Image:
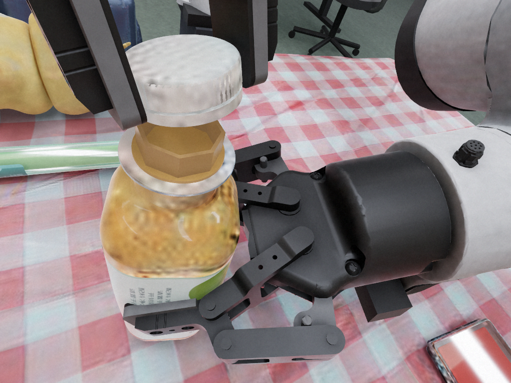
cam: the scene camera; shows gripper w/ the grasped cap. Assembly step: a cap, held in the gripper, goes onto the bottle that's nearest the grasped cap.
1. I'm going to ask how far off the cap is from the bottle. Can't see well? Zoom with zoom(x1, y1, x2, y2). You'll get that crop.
zoom(120, 0, 310, 190)
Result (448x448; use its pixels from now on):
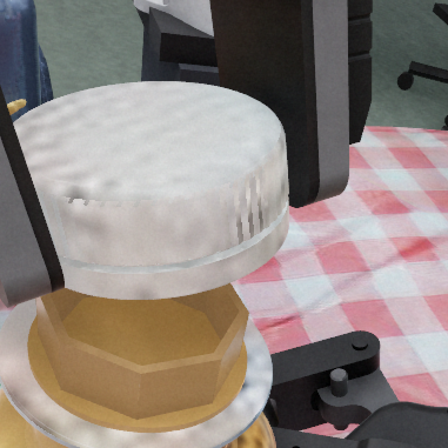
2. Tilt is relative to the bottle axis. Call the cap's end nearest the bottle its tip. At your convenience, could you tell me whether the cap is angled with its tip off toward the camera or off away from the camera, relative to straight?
Toward
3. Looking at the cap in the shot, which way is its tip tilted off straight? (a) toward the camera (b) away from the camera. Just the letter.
a
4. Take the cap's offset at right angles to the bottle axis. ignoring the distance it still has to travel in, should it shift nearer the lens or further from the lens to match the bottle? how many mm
nearer the lens, 3.0 mm
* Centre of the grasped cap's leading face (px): (160, 227)
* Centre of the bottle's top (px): (146, 298)
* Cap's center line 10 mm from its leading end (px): (147, 154)
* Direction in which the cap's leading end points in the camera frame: [0.00, 0.69, 0.72]
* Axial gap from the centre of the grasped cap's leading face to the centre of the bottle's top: 10.3 mm
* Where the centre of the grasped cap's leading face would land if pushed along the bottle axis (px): (155, 286)
